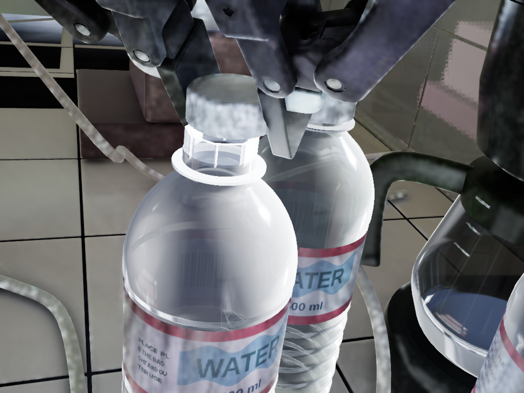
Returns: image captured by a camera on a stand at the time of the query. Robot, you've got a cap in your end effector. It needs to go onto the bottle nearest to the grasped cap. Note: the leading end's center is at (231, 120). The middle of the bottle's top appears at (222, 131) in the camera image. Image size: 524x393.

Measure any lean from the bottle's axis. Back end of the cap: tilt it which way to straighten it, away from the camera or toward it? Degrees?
Away from the camera, 3°

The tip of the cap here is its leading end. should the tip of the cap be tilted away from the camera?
no

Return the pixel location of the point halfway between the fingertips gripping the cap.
(249, 122)

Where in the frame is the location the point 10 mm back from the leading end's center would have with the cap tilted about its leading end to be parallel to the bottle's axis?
(233, 91)

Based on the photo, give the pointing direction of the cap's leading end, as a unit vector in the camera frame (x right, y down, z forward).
[-0.10, 0.85, 0.51]

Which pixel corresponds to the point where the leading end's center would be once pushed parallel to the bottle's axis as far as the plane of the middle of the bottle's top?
(230, 129)

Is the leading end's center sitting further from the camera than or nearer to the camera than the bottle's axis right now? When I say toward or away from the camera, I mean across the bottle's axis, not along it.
Further

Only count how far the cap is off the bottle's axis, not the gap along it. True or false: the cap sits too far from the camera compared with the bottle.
True

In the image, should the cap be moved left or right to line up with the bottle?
Left

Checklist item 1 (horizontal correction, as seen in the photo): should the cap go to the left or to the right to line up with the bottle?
Left

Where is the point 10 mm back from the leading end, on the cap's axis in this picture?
(233, 91)

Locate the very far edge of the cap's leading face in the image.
(232, 103)

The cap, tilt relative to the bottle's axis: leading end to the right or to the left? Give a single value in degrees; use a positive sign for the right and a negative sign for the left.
1
